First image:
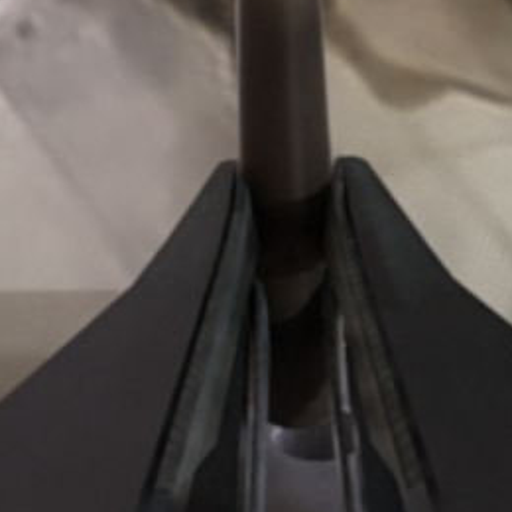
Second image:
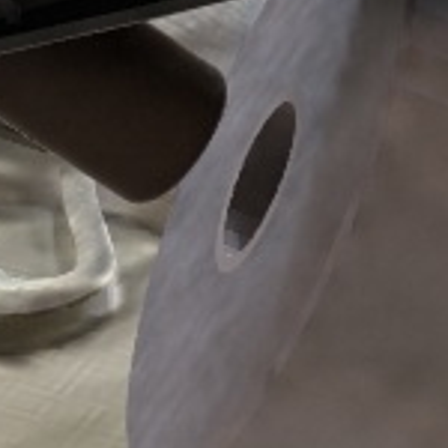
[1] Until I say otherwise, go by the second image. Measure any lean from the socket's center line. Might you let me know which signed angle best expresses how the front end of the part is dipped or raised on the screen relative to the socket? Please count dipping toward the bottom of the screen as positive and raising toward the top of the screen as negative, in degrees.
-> +11°

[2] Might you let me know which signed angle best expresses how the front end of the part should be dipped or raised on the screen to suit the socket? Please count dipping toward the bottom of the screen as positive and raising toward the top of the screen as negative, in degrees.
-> -11°

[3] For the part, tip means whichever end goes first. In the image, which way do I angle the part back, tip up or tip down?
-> Tip up

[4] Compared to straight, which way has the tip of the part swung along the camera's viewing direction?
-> Away from the camera

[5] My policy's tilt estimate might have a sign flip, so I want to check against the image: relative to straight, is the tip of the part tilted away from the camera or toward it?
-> The tip is tilted away from the camera.

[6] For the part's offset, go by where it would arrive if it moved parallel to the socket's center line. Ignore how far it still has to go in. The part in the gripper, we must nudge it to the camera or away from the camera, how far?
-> Away from the camera, 4.1 mm.

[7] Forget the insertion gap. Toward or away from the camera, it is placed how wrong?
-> Too much toward the camera
